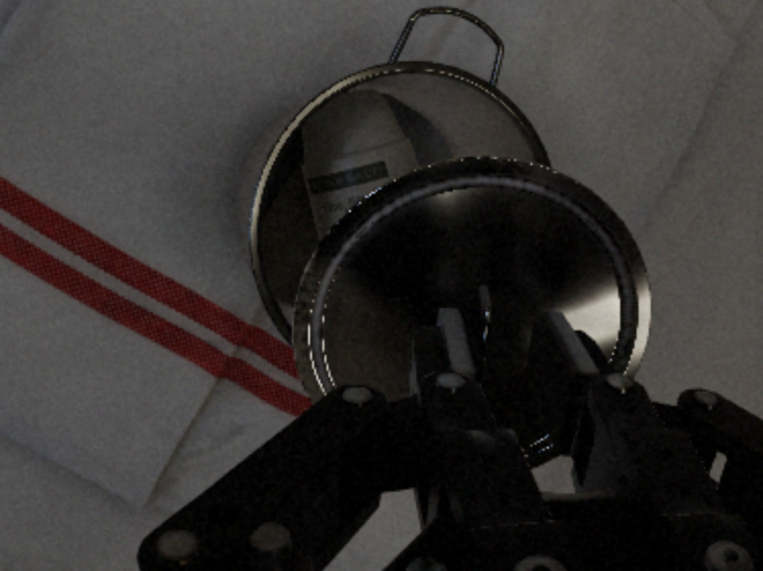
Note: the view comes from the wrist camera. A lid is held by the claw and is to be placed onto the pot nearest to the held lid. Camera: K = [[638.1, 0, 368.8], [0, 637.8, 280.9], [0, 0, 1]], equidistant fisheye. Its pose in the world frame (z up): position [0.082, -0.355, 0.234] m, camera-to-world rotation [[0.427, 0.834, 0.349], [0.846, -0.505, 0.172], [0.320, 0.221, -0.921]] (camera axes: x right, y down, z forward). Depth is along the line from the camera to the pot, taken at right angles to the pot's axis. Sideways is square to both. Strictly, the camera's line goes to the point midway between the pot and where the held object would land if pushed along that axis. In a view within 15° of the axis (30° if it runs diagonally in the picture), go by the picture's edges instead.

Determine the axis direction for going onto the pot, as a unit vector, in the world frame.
[0.00, 0.00, -1.00]
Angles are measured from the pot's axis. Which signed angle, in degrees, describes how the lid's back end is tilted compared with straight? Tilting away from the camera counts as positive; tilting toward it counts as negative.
-12.9°
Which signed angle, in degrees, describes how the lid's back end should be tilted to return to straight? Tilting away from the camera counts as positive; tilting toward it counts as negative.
+12.9°
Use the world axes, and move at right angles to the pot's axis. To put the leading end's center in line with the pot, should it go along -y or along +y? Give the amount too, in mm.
+y, 2.7 mm
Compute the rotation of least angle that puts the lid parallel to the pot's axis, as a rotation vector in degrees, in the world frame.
[-21, 0, 0]
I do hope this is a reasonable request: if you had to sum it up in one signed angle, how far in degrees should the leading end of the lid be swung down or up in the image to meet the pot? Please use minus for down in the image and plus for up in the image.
-17.3°
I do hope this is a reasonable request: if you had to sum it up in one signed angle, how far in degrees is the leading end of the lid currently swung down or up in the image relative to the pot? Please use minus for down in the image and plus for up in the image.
+17.3°
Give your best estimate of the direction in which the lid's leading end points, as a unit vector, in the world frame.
[0.01, 0.37, -0.93]
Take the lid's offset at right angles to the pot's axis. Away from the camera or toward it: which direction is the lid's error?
Away from the camera.
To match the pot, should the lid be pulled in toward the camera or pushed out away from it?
Pulled in
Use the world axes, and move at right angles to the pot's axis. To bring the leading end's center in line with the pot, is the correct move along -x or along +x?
-x
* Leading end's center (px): [476, 335]
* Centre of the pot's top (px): [420, 232]
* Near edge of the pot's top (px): [268, 151]
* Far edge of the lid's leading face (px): [590, 402]
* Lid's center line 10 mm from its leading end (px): [481, 352]
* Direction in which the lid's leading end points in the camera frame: [0.02, -0.38, 0.92]
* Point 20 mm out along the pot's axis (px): [451, 244]
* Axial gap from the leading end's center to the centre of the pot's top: 16.5 mm
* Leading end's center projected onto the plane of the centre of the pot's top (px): [450, 318]
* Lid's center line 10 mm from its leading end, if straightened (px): [494, 346]
